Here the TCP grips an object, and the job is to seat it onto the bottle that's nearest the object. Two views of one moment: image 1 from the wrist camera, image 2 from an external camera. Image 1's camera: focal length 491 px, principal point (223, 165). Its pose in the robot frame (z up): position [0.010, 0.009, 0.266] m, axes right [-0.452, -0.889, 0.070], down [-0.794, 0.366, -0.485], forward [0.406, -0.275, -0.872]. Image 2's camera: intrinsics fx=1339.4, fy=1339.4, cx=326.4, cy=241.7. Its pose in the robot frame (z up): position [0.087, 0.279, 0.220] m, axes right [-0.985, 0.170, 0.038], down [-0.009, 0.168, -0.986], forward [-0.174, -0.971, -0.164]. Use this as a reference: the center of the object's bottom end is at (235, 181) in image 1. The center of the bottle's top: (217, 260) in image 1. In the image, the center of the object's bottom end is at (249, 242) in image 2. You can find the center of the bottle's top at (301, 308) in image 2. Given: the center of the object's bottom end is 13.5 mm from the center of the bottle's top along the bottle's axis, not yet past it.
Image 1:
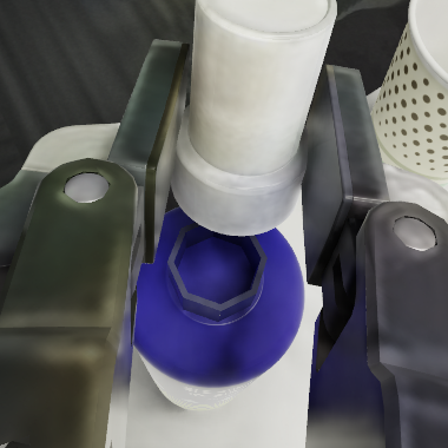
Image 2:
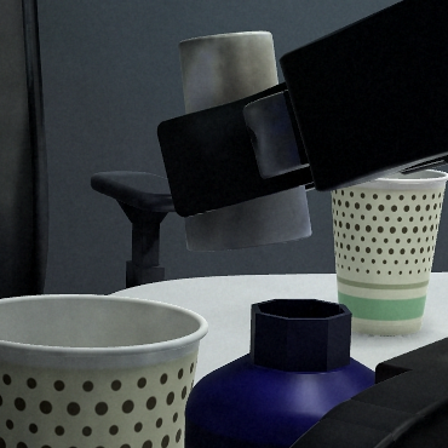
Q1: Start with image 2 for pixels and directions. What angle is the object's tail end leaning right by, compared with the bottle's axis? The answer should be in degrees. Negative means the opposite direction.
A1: -8.7

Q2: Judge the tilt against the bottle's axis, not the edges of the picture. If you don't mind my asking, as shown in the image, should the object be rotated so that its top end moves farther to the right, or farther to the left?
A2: Its top end should move 8.7° farther to the right.

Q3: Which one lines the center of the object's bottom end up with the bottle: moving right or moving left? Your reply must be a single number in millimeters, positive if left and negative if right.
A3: -12.2

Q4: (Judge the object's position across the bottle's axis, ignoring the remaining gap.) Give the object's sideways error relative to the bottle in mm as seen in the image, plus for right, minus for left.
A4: -12.2 mm

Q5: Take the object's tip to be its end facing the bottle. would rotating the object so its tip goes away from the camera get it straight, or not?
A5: yes

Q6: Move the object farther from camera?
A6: No

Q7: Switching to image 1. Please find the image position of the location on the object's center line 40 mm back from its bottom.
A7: (261, 32)

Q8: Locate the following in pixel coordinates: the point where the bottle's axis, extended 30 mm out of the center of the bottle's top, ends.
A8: (227, 207)

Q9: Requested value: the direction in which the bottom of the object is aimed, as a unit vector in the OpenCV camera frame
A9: [-0.09, 0.62, 0.78]

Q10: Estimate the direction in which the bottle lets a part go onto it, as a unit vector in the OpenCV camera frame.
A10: [-0.07, 0.49, 0.87]

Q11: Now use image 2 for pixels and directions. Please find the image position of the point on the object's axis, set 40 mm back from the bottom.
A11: (228, 68)

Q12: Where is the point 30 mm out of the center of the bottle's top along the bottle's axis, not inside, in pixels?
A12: (305, 176)

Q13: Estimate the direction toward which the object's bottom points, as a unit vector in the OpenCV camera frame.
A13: [0.12, 0.99, 0.10]

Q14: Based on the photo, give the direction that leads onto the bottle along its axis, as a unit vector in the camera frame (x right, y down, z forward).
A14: [-0.04, 0.99, 0.16]

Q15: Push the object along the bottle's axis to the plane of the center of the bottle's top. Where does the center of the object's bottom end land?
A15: (248, 300)

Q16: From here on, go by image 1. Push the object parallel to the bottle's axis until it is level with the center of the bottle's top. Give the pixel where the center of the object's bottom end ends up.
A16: (230, 205)
